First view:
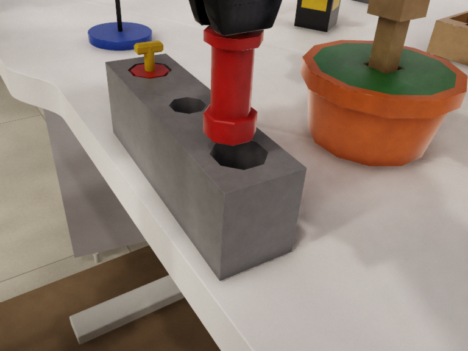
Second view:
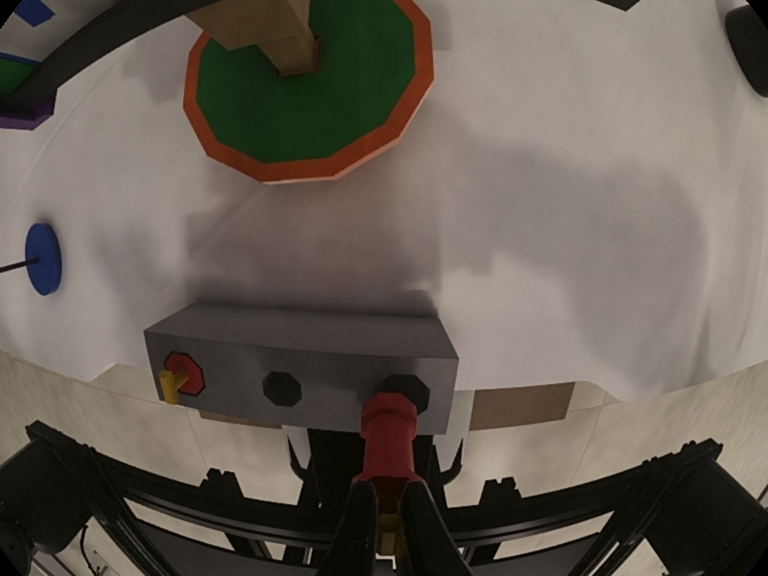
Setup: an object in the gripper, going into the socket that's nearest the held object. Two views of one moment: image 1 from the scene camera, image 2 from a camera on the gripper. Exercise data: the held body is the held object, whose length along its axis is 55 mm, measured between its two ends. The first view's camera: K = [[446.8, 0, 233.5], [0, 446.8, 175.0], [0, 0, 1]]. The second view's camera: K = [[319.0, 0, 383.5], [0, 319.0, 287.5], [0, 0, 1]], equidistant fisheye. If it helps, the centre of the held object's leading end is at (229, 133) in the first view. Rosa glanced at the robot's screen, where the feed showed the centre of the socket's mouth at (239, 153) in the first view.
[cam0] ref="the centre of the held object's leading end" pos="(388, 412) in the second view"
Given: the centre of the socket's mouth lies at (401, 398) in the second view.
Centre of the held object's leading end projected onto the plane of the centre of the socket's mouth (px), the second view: (388, 402)
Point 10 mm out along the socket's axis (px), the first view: (240, 130)

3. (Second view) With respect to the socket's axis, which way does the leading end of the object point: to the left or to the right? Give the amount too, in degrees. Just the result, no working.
1 degree right
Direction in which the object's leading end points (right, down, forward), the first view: [-0.04, 0.82, 0.57]

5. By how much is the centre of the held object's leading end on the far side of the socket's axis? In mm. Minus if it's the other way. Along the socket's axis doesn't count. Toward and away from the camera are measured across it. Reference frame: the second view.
1

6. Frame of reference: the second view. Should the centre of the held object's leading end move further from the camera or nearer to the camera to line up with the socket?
Nearer
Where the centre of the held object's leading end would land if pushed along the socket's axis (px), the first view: (228, 148)
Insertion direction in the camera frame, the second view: [0.00, -0.24, 0.97]
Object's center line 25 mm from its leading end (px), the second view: (388, 461)

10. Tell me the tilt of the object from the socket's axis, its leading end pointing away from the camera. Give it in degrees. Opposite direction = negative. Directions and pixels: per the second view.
0

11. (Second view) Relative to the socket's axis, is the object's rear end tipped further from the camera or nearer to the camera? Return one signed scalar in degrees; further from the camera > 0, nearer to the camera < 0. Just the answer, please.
0
